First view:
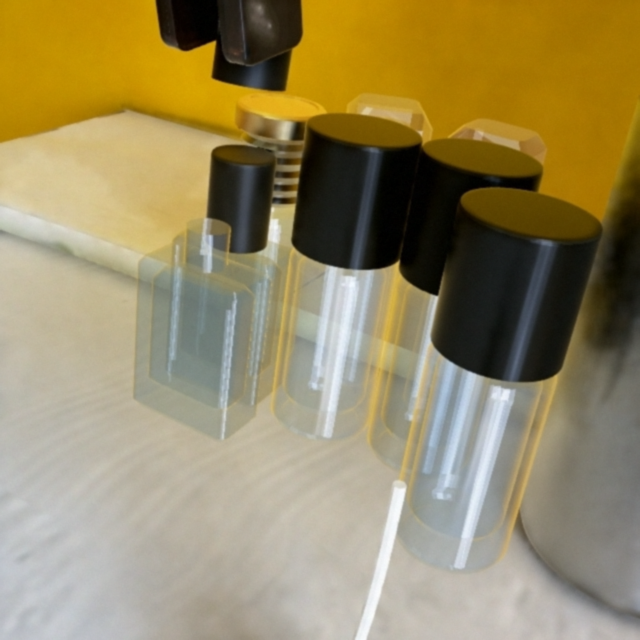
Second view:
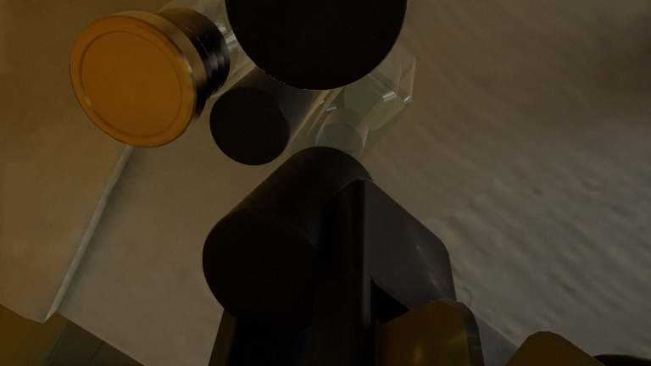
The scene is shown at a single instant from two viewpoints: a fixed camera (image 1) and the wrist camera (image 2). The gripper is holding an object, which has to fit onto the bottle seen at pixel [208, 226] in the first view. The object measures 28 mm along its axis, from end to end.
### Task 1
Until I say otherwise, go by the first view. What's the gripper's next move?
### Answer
Tilt the object's rear end 3° left and 8° closer to the camera, pivoting on its leading end. Shift the object 7.4 mm left and 3.8 mm farther from the camera. Then push it straight on.
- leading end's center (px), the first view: (248, 83)
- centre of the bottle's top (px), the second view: (338, 145)
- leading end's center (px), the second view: (325, 196)
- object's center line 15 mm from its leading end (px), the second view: (295, 234)
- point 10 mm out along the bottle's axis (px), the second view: (332, 160)
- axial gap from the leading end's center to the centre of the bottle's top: 41.6 mm
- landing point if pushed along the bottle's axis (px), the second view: (355, 119)
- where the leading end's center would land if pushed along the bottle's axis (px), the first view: (234, 234)

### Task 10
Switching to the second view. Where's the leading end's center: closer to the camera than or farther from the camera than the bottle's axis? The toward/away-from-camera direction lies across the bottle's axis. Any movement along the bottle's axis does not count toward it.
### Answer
closer

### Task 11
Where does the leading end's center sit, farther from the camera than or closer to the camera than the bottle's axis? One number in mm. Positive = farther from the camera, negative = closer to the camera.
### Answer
-8.2
